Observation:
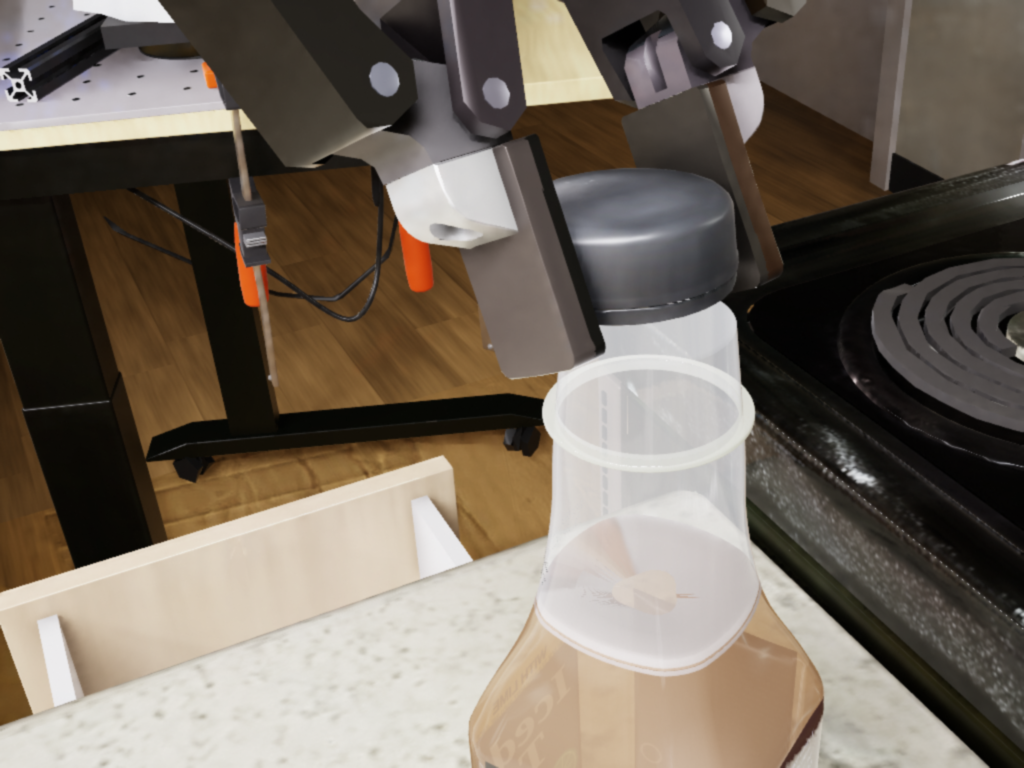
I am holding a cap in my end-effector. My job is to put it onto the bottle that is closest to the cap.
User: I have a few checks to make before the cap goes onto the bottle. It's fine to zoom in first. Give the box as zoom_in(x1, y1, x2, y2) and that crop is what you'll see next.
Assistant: zoom_in(440, 140, 860, 560)
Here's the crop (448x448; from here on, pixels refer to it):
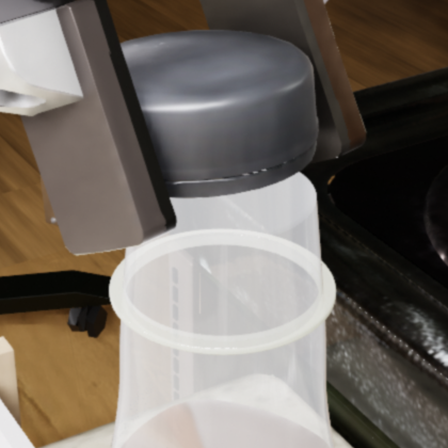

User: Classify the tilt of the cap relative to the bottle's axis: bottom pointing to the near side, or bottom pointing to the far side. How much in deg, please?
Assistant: 5° to the near side

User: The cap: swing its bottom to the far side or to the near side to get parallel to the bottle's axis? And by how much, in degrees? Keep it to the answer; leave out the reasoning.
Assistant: 5° to the far side

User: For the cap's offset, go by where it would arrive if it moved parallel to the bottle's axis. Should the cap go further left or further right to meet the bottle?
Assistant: right

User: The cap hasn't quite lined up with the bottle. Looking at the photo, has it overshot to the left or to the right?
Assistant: It has overshot to the left.

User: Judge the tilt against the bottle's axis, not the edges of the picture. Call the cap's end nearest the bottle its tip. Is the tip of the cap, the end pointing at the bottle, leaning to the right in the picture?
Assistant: Yes

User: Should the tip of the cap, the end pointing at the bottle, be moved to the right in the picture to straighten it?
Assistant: No

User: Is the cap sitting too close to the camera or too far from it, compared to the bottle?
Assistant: Too far

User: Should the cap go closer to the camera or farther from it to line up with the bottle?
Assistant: Closer

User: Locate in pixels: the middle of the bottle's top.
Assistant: (222, 192)

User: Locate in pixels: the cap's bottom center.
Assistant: (196, 152)

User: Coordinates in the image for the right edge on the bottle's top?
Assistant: (318, 191)

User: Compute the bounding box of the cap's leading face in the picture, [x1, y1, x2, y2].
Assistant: [79, 112, 315, 199]

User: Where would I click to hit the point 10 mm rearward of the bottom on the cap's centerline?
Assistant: (194, 96)

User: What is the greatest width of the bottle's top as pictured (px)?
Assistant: 187

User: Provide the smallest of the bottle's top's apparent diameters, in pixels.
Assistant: 89

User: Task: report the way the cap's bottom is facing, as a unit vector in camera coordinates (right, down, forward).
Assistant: [0.08, 0.90, 0.44]

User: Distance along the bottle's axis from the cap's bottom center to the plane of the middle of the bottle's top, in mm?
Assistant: 3.9 mm

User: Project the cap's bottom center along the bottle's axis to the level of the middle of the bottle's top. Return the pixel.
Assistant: (196, 173)
